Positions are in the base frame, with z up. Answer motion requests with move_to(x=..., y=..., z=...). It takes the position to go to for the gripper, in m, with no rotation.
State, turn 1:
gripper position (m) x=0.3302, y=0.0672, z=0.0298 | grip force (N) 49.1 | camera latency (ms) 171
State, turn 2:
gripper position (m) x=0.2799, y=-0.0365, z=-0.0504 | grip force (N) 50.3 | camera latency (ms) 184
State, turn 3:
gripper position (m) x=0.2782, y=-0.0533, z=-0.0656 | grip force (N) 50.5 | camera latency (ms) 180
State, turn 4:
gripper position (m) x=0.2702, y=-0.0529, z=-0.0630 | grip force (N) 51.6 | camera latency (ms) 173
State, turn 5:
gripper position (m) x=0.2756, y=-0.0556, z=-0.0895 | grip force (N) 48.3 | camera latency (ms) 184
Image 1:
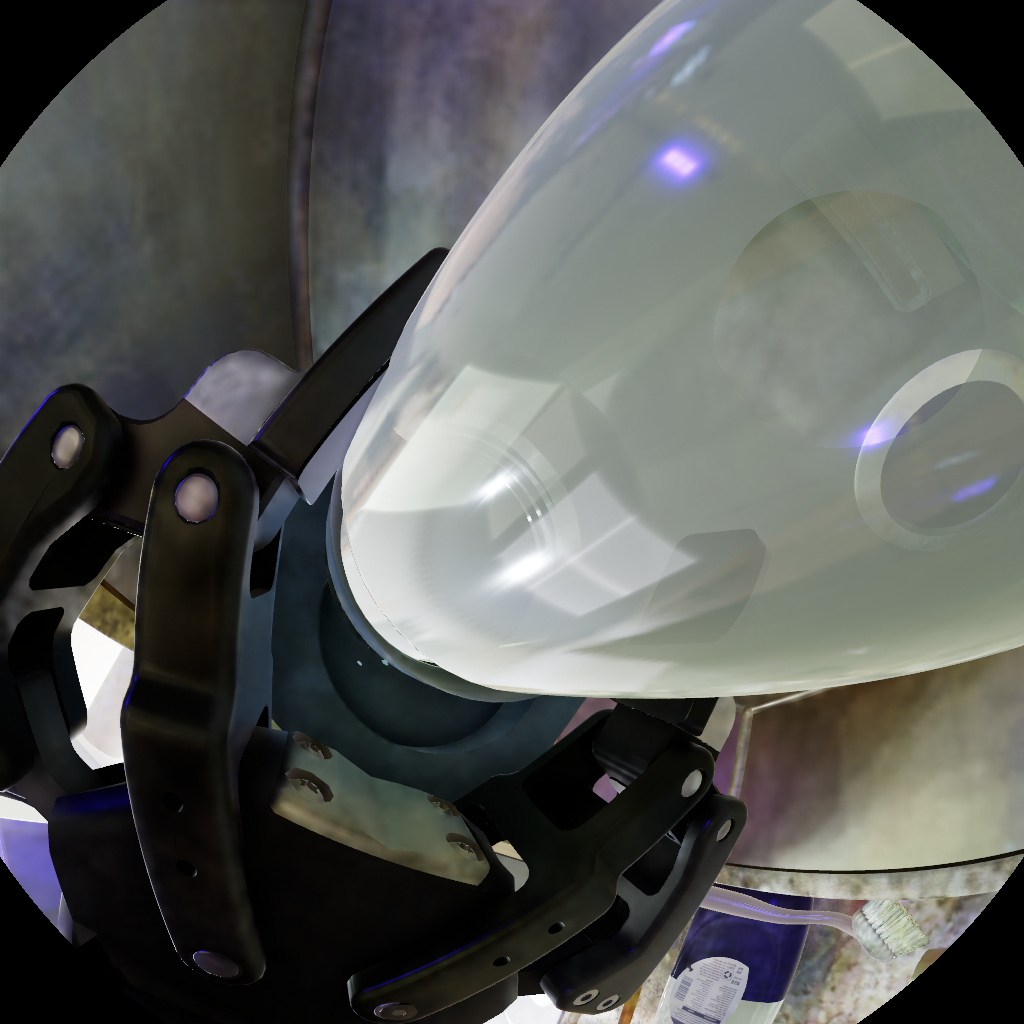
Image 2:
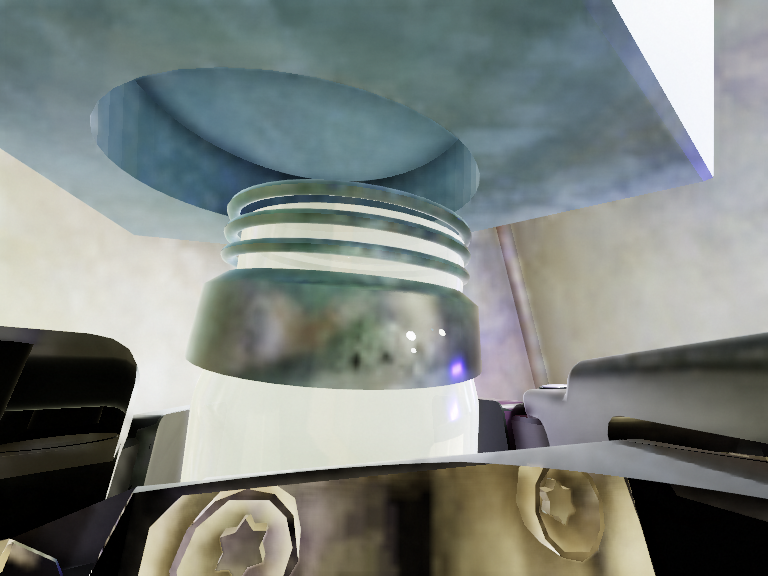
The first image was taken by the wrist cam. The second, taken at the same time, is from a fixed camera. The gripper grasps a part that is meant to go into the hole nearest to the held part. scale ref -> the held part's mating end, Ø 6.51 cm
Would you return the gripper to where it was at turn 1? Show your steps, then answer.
Now at x=0.2756, y=-0.0556, z=-0.0895
Move by x=0.0546, y=0.1228, z=0.1193
x: 0.2756 + 0.0546 = 0.3302
y: -0.0556 + 0.1228 = 0.0672
z: -0.0895 + 0.1193 = 0.0298
So: move_to(x=0.3302, y=0.0672, z=0.0298)
